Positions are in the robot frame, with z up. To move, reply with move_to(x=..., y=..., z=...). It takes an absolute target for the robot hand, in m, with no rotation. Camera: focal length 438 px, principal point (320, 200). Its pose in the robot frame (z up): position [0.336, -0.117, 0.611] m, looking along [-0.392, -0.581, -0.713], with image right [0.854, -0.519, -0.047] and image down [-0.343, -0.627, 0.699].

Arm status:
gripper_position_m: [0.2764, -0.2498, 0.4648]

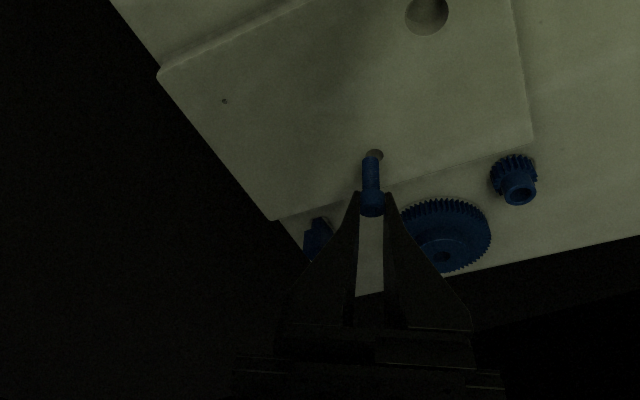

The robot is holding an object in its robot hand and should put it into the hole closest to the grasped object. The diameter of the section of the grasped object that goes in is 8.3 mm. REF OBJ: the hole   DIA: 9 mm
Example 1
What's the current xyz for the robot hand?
[0.2764, -0.2498, 0.4648]
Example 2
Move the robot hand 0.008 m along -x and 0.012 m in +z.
move_to(x=0.2684, y=-0.2498, z=0.4768)
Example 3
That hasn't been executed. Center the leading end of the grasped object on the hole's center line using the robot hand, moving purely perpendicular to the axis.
move_to(x=0.2763, y=-0.2553, z=0.4648)
